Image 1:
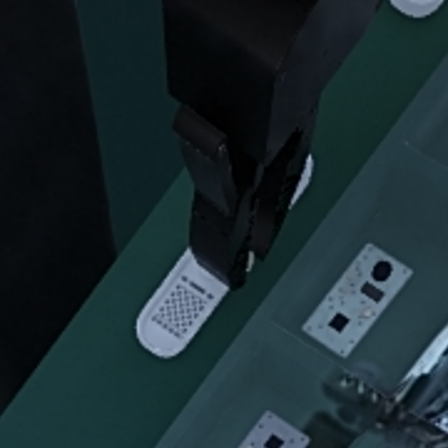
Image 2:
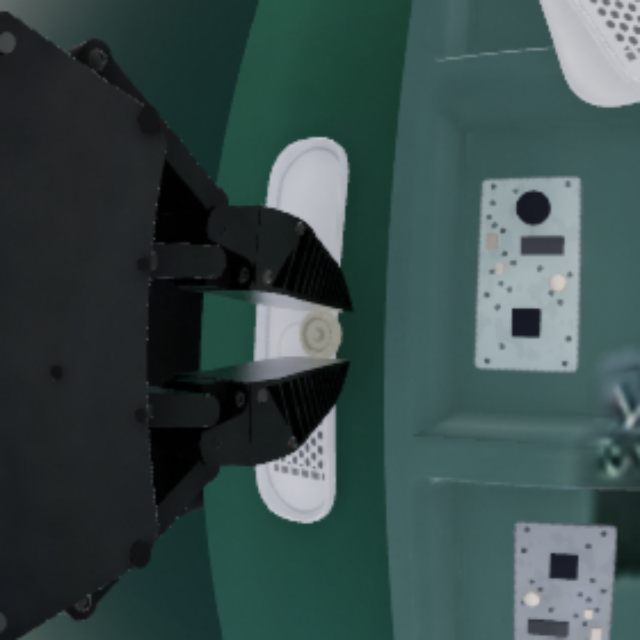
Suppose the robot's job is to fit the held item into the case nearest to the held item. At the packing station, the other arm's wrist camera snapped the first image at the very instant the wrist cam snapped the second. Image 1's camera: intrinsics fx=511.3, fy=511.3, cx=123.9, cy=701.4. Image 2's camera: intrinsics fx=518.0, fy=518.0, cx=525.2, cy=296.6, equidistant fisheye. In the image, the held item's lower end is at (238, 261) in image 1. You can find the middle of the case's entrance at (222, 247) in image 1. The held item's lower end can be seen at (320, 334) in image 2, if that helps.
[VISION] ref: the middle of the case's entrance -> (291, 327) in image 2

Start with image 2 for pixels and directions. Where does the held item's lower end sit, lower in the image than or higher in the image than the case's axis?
Lower
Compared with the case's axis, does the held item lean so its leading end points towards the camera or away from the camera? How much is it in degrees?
0°
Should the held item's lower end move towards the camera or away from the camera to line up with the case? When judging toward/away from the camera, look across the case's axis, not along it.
Away
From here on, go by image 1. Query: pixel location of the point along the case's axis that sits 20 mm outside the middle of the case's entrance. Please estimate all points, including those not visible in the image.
(224, 218)
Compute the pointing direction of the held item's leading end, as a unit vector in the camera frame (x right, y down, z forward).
[0.14, -0.02, 0.99]
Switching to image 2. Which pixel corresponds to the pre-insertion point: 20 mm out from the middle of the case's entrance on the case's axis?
(258, 325)
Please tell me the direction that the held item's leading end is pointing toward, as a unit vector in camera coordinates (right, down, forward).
[0.18, 0.07, 0.98]
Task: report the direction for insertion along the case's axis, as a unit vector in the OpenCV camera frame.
[0.19, 0.10, 0.98]
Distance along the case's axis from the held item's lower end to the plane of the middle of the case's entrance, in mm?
0.6 mm
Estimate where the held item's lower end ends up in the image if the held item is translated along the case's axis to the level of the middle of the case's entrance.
(321, 334)
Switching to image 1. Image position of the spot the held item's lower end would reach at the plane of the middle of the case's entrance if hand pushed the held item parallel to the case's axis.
(238, 262)
